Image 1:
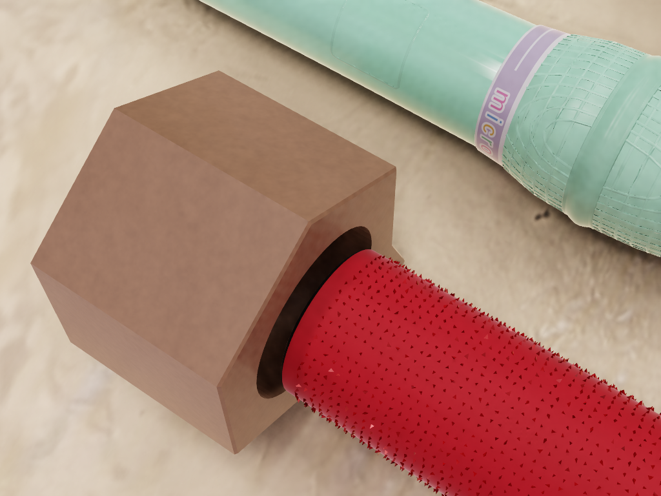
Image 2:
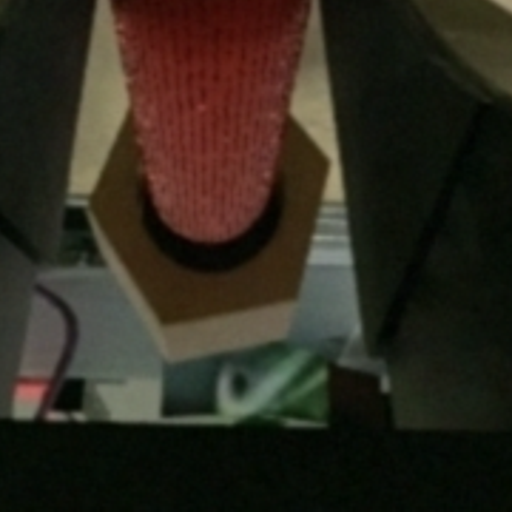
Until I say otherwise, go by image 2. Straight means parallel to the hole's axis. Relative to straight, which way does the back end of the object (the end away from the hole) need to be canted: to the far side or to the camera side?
Far side
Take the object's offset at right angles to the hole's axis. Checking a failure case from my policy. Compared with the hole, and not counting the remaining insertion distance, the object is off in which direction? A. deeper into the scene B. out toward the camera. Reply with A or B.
A
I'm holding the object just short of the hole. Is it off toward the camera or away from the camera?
It's off away from the camera.
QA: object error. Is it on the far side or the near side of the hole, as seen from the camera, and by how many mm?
Far side, 3 mm
